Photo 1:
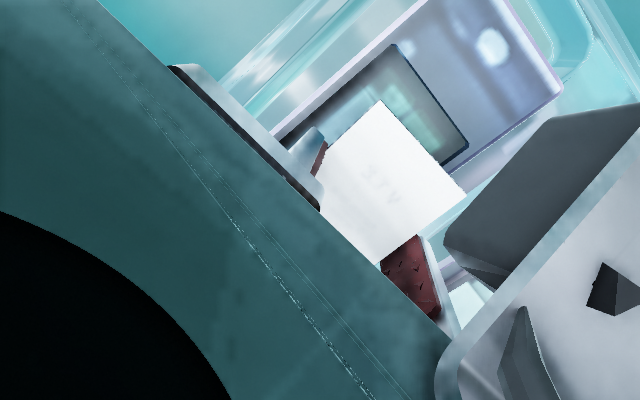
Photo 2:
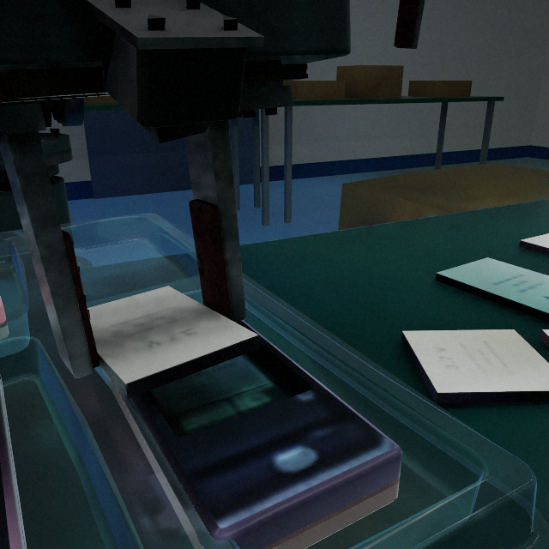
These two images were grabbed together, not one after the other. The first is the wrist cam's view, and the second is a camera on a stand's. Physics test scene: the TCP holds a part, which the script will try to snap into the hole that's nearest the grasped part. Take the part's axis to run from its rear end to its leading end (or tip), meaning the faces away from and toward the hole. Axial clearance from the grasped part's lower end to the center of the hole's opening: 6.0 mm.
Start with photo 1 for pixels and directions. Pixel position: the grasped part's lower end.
(346, 210)
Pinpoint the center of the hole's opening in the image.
(352, 160)
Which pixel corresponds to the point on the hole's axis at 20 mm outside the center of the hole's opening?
(352, 172)
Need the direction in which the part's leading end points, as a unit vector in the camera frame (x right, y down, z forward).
[0.12, -0.37, 0.92]
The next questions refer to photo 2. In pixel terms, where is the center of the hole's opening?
(201, 358)
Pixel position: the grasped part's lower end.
(153, 336)
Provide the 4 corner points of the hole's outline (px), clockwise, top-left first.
(108, 332), (217, 306), (316, 389), (176, 439)
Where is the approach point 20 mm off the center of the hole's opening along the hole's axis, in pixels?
(198, 303)
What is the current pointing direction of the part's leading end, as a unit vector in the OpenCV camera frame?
[0.09, 0.95, 0.31]
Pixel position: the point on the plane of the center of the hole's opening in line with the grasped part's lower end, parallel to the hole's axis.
(155, 352)
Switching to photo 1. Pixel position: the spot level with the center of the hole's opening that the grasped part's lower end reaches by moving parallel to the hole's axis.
(347, 205)
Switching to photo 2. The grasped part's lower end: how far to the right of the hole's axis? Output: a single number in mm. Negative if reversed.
-15.1
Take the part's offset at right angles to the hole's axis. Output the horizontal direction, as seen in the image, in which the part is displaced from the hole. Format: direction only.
left
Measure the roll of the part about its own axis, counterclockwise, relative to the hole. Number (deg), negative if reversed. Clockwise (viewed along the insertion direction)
+4
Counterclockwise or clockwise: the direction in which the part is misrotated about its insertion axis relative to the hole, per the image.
counterclockwise
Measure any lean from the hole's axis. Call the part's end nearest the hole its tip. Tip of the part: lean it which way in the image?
Left
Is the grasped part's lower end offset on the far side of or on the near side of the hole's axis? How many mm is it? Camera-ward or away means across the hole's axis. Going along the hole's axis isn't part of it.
far side, 7.5 mm
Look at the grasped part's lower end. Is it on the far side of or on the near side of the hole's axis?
far side
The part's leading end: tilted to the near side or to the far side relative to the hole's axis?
near side
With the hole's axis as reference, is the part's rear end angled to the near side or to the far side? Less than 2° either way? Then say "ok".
far side
